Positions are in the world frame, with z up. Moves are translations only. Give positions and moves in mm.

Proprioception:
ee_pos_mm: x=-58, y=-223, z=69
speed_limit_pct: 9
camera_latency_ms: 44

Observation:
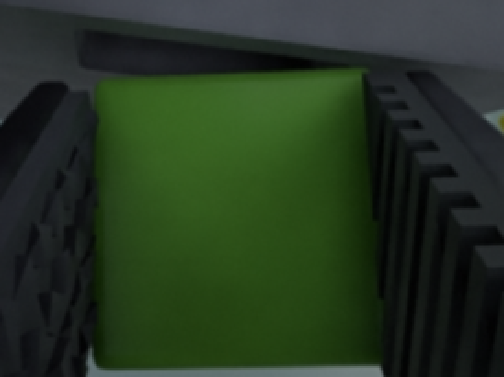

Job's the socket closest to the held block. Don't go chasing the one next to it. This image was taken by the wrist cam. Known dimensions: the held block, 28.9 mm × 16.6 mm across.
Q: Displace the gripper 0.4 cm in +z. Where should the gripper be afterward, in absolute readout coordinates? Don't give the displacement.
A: x=-58, y=-223, z=73
